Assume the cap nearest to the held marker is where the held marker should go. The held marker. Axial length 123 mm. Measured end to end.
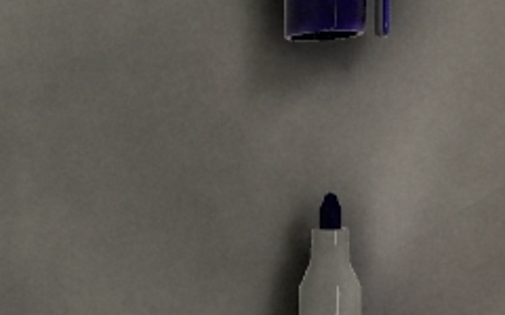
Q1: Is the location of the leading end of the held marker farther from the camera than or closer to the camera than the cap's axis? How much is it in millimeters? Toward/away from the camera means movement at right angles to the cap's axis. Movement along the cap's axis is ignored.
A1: Can't tell exactly from this view: probably between 6.0 mm closer and 7.0 mm farther. I'd look again from closer, or from another side.

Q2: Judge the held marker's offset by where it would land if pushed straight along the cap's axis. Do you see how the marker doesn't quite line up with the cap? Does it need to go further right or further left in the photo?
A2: It needs to go further left.
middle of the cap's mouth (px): [324, 35]
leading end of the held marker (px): [330, 192]
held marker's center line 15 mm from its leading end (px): [329, 264]
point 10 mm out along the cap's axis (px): [323, 88]
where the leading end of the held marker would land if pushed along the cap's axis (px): [333, 34]
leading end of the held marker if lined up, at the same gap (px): [321, 192]
